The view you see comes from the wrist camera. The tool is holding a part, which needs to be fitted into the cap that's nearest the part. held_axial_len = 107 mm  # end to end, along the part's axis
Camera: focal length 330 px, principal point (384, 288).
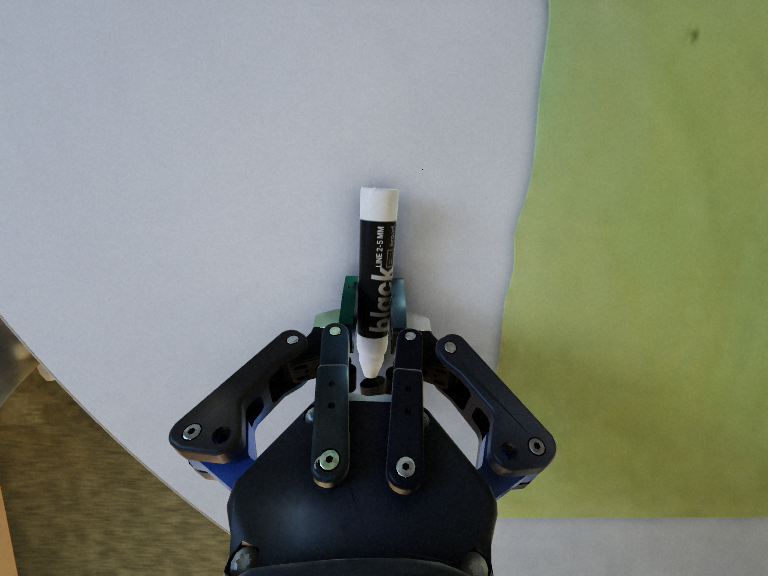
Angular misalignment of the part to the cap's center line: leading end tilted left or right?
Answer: left
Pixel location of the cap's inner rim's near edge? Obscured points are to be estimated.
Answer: (373, 387)
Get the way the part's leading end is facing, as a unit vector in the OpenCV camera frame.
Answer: [-0.05, 0.95, 0.31]
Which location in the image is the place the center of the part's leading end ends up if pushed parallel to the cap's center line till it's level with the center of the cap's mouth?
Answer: (372, 381)
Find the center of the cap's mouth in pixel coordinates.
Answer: (372, 381)
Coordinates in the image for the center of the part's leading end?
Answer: (370, 374)
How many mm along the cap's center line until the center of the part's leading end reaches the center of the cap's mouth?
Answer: 5.0 mm
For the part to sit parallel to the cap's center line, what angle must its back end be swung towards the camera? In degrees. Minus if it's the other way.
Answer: -8
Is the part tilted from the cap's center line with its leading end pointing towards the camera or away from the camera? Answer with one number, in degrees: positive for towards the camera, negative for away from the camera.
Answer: -8
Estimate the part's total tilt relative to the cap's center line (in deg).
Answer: 16
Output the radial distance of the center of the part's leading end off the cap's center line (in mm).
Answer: 0.2
